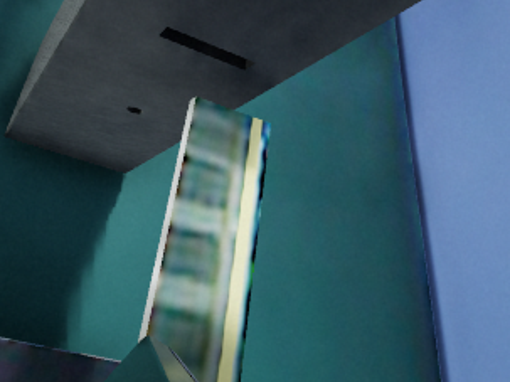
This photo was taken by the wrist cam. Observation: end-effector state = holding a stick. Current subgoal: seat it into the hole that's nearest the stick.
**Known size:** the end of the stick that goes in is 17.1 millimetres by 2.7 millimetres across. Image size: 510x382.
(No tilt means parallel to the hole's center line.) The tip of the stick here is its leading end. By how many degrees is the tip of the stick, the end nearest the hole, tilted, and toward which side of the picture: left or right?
2° to the left

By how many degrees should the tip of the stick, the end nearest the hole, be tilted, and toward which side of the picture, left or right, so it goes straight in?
2° to the right

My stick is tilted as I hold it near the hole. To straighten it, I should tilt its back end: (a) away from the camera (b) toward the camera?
a

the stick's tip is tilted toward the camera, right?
no

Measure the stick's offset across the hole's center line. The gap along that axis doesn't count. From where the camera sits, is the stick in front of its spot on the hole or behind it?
behind

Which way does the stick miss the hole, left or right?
right
